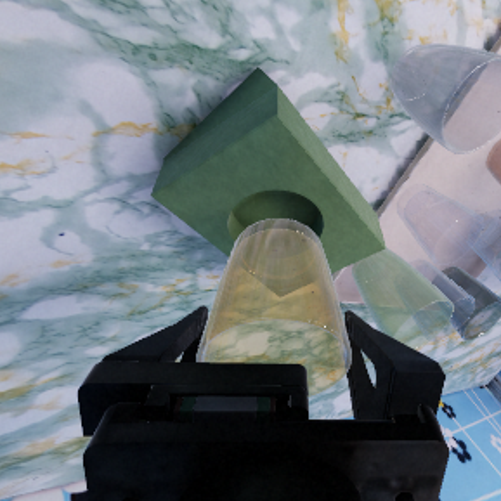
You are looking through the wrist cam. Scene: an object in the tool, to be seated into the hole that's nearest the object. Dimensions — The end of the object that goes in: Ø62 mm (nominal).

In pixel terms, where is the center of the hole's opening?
(276,226)
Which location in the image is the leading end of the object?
(278,249)
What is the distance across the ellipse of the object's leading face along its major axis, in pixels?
85 px
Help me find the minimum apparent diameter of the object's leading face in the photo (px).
61 px
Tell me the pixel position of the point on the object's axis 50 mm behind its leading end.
(277,315)
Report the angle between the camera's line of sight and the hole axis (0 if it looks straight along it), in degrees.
44°
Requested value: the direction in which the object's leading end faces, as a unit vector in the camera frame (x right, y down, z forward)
[-0.07, -0.60, 0.80]
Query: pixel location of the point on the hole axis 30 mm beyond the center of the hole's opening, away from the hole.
(276,260)
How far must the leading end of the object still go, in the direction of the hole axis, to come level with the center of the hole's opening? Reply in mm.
24.2 mm
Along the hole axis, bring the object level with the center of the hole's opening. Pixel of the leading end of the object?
(278,223)
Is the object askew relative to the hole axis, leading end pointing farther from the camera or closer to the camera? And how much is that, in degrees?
farther, 3°
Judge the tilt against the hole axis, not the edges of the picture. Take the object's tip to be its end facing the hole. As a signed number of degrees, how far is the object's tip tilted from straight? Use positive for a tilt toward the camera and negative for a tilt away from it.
-3°
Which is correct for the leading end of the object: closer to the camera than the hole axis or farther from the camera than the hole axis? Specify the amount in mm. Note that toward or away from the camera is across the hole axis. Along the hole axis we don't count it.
closer, 3.5 mm
